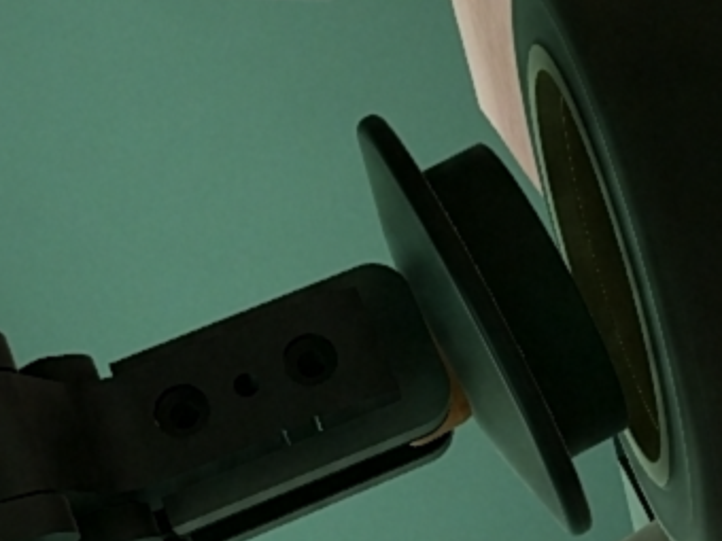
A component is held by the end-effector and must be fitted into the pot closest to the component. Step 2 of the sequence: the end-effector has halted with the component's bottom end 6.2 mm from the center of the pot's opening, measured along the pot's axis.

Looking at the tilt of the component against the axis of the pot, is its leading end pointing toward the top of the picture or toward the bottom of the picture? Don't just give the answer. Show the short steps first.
Leading end at [553, 286]
10 mm back along its center line: [485, 321]
If it were straight, that would be at [479, 307]
The difference has a component of 15.0 px toward the bottom of the picture
At about 7.67 px/mm, that's 15.0 / 7.67 = 2.0 mm
Its back end leans asin(2.0 / 10) = 12° that way, so its leading end points toward the top of the picture
So: up
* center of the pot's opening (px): [595, 268]
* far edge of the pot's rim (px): [572, 275]
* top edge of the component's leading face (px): [479, 142]
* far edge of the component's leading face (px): [535, 291]
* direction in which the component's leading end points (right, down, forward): [0.88, -0.46, 0.08]
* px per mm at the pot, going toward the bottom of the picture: 7.6
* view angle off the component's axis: 83°
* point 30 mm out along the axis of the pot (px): [376, 331]
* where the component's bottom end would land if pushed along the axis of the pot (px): [598, 273]
